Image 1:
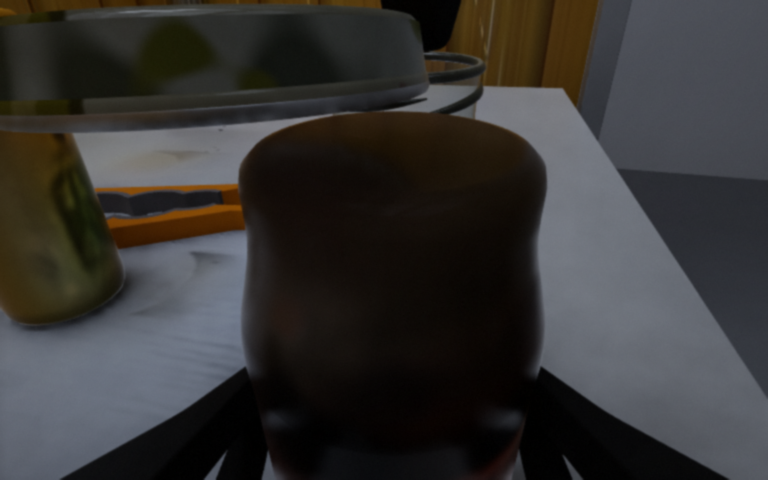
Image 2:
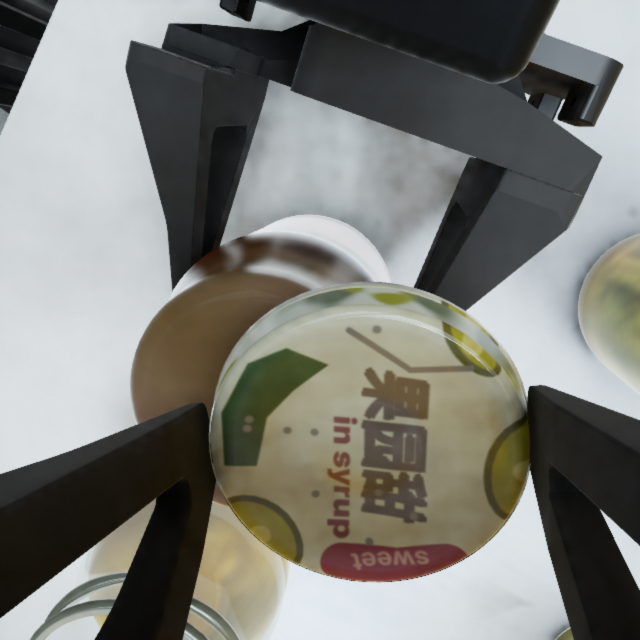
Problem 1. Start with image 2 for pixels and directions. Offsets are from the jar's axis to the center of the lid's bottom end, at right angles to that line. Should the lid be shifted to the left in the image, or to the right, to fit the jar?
It should be shifted to the left.
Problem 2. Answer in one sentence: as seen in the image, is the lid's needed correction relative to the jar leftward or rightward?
Its needed correction is leftward.
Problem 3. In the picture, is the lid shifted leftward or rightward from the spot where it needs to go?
It's shifted rightward.
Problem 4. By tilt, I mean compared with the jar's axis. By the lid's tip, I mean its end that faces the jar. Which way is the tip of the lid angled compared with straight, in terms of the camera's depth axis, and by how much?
Toward the camera, 6.8°
